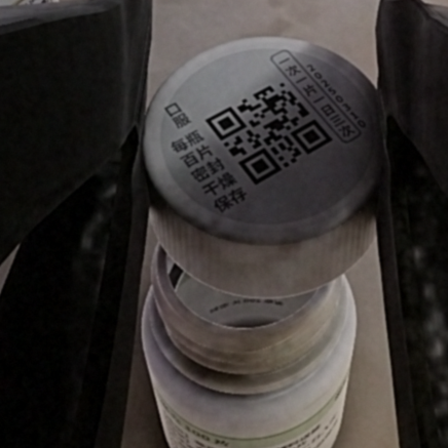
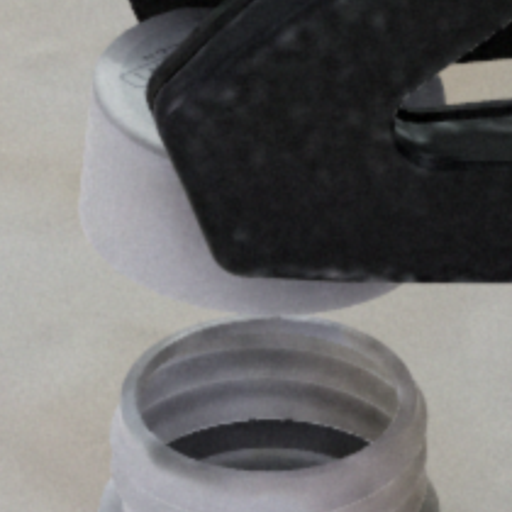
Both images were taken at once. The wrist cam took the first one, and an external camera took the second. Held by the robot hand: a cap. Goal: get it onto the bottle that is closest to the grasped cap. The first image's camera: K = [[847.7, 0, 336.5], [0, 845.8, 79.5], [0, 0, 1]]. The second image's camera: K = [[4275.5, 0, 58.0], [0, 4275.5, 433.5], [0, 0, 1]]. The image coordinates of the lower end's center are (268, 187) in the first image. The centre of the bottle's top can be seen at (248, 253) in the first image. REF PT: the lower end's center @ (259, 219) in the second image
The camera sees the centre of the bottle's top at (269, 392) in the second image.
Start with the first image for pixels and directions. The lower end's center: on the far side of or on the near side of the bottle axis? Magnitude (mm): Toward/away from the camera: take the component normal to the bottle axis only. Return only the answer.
Far side, 0.1 mm

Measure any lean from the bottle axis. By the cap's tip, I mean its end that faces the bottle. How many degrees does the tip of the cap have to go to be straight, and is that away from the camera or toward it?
4°, toward the camera

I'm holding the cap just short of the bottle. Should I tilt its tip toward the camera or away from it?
Toward the camera.

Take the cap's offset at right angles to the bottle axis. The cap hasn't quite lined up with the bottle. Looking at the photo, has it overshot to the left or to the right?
It has overshot to the right.
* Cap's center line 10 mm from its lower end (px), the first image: (268, 136)
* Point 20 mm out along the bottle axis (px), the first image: (244, 153)
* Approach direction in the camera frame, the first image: [-0.06, 0.67, 0.74]
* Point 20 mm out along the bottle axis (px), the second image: (267, 160)
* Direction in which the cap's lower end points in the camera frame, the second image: [-0.04, 0.82, 0.56]
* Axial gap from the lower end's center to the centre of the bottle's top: 13.5 mm
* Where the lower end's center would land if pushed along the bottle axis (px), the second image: (260, 373)
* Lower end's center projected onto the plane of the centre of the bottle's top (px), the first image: (268, 251)

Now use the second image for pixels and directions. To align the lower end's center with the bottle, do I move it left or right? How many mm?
Right, 0.6 mm
